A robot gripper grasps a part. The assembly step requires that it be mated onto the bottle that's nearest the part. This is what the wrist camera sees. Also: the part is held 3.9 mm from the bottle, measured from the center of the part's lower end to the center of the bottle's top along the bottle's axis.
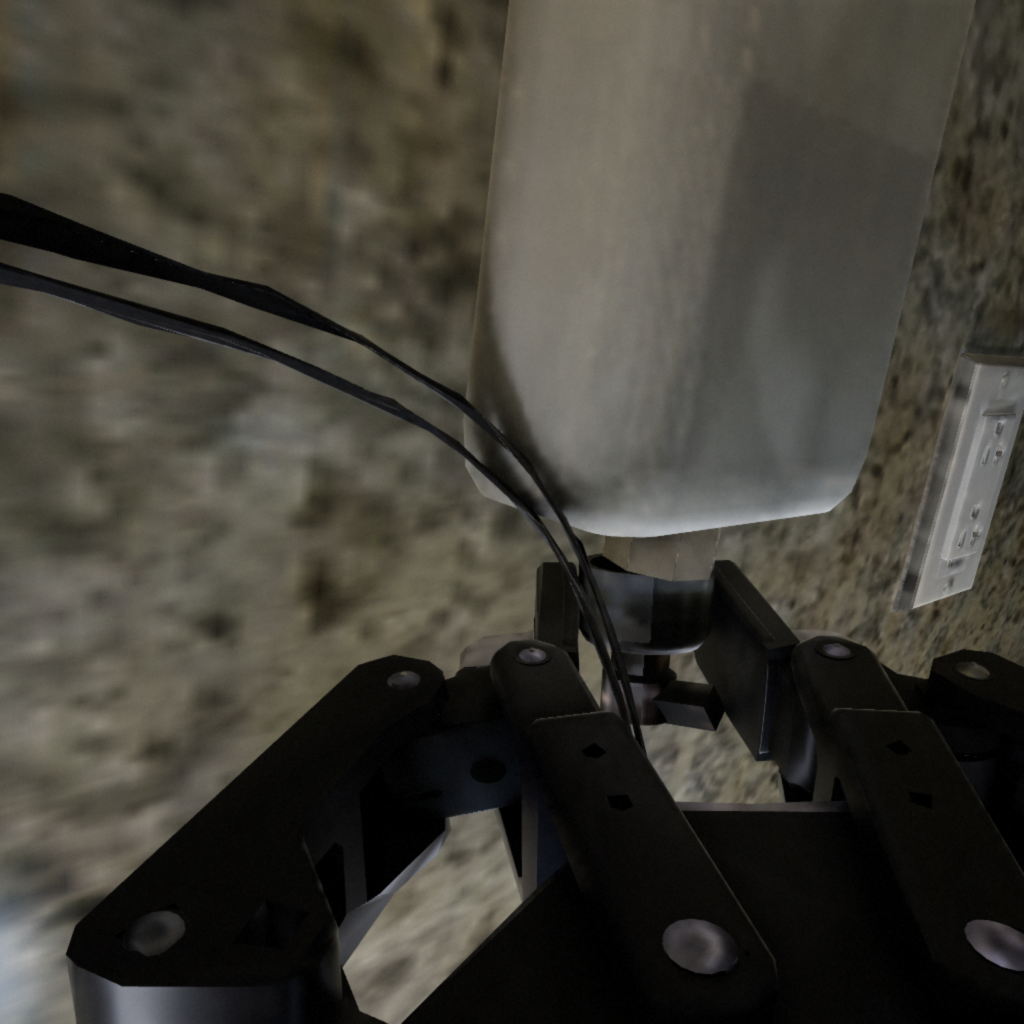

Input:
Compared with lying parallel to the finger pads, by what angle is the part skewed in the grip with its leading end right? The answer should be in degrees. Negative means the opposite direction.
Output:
2
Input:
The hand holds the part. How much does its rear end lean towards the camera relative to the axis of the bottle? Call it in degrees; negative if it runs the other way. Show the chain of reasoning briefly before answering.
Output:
Leading end at [646, 560]
20 mm back along its center line: [639, 661]
If it were straight, that would be at [628, 656]
The difference has a component of 3.8 px closer to the camera
At about 2.11 px/mm, that's 3.8 / 2.11 = 1.8 mm
Its rear end leans asin(1.8 / 20) = 5° that way, so its leading end points farther from the camera
=> 5
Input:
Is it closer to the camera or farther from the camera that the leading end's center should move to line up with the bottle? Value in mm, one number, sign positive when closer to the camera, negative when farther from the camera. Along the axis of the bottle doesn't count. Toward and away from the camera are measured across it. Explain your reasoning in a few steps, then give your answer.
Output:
Leading end at [646, 560], bottle at [658, 561]
Gap along the axis ≈ 3.9 mm
Pushed straight on, it lands at [649, 541]
Its miss has a component of 18.1 px farther from the camera
Scale that way ≈ 1.57 px/mm
Offset = 18.1 / 1.57 = 11.5 mm
=> 11.5
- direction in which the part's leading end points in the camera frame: [0.04, -0.99, -0.16]
